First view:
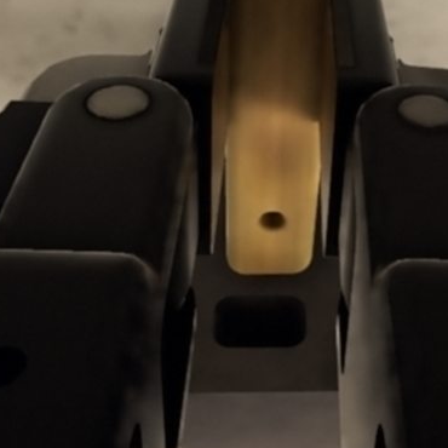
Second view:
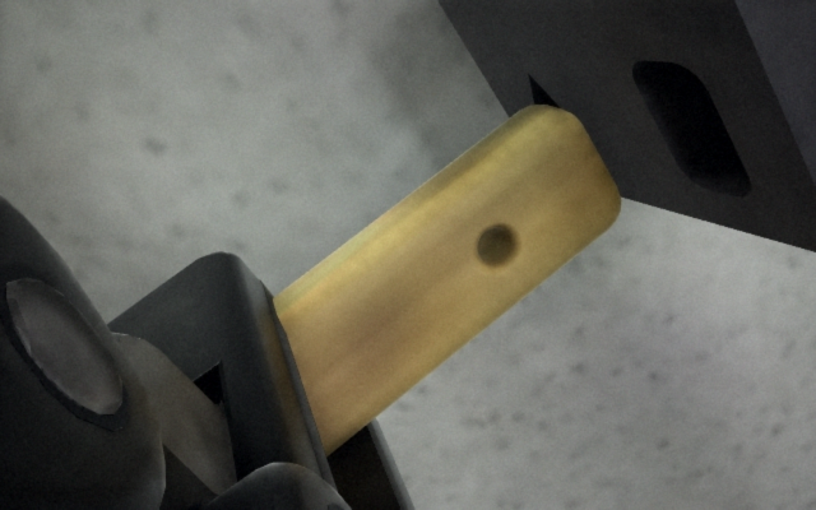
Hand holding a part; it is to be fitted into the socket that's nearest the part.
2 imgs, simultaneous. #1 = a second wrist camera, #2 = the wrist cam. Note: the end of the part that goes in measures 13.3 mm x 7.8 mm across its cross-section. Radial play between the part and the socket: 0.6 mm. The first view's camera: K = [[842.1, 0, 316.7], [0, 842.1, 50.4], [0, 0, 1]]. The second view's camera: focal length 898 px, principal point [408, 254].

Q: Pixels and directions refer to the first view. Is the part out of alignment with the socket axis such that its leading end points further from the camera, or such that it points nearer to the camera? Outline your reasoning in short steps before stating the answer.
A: If it were straight, the part would be seen about 35° from end-on
It's seen about 41° from end-on
Its rear end leans 41 - 35 = 6° further from the camera, so its leading end points nearer to the camera
=> Nearer
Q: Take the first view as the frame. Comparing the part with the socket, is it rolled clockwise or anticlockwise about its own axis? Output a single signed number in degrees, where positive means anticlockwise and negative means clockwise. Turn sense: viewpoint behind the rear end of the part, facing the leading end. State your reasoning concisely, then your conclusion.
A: Across its leading end, its midline runs from [229, 261] to [307, 260]
Matched to the socket, that would run from [229, 260] to [307, 261]
So it's rolled about 2° anticlockwise
=> +2
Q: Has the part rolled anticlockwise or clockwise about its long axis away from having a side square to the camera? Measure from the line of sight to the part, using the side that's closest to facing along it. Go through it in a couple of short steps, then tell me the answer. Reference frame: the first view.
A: Across its leading end, its midline runs from [229, 261] to [307, 260]
Square to the camera, that would run from [229, 259] to [307, 262]
So it's rolled about 4° anticlockwise
=> Anticlockwise
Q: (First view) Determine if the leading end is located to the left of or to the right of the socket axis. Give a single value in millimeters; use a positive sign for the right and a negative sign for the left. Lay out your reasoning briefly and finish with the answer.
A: Leading end at [268, 260], socket at [260, 321]
Gap along the axis ≈ 5.9 mm
Pushed straight in, it lands at [268, 282]
Its miss has a component of 8.1 px to the right
Scale that way ≈ 6.32 px/mm
Offset = 8.1 / 6.32 = 1.3 mm
=> +1.3
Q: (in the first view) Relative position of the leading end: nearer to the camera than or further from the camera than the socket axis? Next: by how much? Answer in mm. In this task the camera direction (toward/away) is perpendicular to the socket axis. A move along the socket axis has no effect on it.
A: 7.0 mm further
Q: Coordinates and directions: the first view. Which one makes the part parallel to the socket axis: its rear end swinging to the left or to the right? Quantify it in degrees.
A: 1 degree left
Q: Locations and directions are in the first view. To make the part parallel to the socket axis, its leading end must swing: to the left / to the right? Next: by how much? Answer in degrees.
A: 1 degree right
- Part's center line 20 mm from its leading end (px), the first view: [272, 166]
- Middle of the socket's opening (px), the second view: [691, 130]
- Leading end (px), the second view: [588, 151]
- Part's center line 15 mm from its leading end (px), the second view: [460, 251]
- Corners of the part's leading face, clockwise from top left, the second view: [539, 92], [578, 101], [639, 211], [597, 194]
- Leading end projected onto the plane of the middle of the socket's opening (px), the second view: [633, 111]
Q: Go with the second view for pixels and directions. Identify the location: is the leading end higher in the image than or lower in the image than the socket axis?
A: Higher
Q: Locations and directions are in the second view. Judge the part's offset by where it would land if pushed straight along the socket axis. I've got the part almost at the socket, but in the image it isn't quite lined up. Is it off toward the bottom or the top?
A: top
